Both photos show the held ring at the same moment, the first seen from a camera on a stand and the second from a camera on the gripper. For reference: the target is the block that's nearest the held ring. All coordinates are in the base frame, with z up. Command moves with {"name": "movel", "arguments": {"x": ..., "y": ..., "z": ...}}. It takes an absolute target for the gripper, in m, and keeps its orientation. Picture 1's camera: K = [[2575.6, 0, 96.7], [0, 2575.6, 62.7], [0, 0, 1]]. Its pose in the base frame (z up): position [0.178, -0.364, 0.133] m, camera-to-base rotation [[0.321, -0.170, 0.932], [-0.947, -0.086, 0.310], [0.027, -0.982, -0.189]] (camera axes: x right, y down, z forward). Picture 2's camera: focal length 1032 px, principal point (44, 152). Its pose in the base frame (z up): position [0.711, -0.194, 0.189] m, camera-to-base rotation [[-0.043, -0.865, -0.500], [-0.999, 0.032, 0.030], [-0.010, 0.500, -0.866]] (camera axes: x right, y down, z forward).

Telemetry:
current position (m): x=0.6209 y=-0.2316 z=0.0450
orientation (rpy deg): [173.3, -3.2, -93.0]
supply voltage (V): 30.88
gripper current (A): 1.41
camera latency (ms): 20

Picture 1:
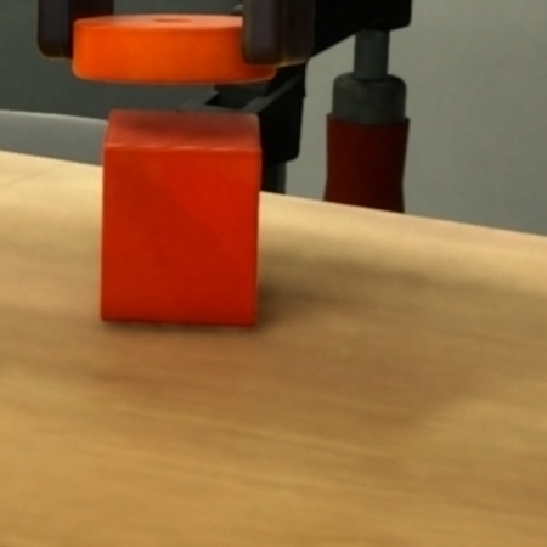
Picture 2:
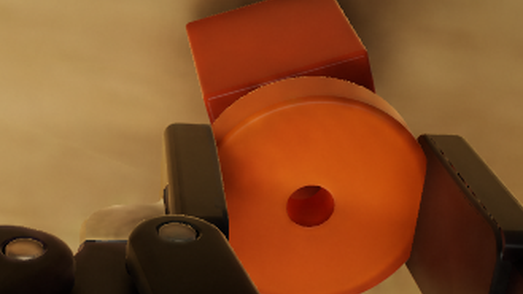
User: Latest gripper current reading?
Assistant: 1.41 A
